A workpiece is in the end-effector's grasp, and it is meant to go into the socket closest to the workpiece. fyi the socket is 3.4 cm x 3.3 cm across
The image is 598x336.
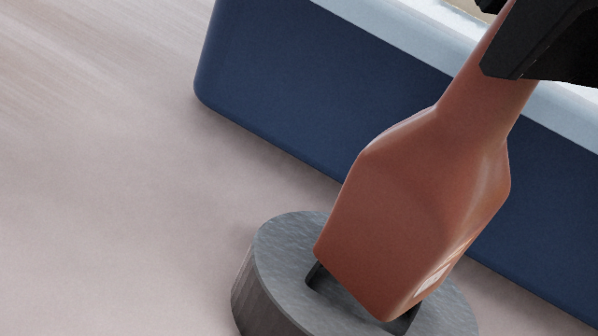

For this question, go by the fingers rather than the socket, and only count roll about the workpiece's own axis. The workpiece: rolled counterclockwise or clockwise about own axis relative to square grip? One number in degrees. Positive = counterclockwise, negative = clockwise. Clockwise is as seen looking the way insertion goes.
33
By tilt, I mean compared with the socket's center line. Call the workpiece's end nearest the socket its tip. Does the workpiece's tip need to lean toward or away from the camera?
It needs to lean toward the camera.
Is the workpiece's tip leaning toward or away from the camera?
It's leaning away from the camera.
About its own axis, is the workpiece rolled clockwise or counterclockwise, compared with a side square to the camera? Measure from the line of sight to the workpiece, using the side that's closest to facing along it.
clockwise
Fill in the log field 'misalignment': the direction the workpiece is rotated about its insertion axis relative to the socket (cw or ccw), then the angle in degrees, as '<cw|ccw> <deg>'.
cw 18
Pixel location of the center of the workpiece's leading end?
(378, 266)
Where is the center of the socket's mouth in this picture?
(367, 285)
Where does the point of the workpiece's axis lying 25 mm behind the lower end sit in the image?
(414, 210)
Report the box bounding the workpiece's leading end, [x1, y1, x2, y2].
[305, 210, 448, 330]
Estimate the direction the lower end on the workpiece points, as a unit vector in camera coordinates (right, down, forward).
[-0.34, 0.68, 0.65]
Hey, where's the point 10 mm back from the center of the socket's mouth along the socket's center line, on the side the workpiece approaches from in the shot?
(381, 259)
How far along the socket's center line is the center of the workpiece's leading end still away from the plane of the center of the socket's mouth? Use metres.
0.007 m
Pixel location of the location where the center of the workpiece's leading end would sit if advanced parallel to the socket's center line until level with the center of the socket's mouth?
(367, 285)
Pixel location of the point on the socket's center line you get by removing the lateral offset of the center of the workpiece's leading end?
(378, 266)
